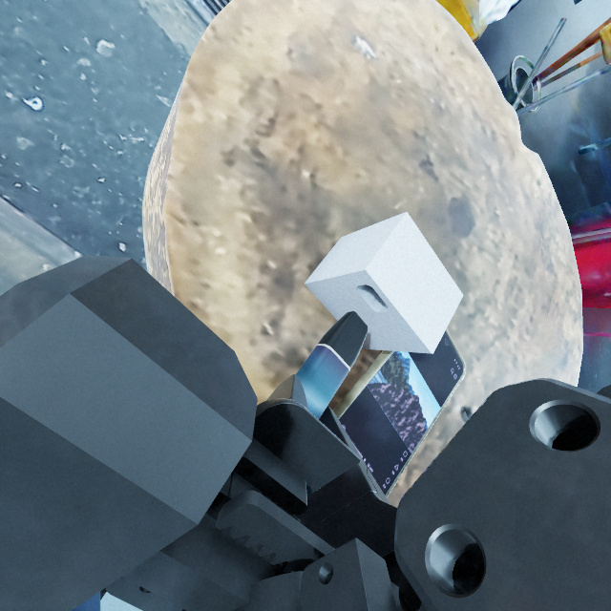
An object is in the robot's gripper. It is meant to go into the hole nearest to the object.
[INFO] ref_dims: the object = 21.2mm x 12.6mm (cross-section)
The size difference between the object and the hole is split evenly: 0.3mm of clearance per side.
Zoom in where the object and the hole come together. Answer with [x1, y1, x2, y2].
[240, 240, 420, 420]
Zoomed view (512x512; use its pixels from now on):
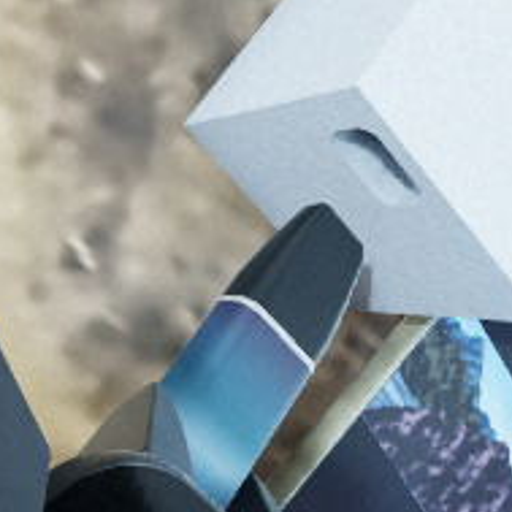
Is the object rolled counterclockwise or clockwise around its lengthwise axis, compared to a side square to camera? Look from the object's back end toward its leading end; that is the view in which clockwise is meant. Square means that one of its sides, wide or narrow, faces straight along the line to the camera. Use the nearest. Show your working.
Across its leading end, its midline runs from (315, 199) to (361, 252)
Square to the camera, that would run from (306, 204) to (372, 248)
So it's rolled about 31° clockwise
Answer: clockwise
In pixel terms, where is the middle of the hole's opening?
(377, 168)
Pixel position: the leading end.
(339, 226)
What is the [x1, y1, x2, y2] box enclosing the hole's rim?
[331, 128, 423, 206]
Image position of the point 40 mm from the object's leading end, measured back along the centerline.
(227, 391)
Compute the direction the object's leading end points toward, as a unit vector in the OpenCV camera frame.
[0.56, -0.71, 0.42]
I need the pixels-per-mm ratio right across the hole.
5.1
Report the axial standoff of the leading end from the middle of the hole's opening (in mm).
14.2 mm
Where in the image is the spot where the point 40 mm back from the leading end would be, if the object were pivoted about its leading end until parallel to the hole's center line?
(227, 392)
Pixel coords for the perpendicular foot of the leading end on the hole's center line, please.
(341, 221)
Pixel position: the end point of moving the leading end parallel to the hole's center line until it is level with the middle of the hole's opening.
(374, 174)
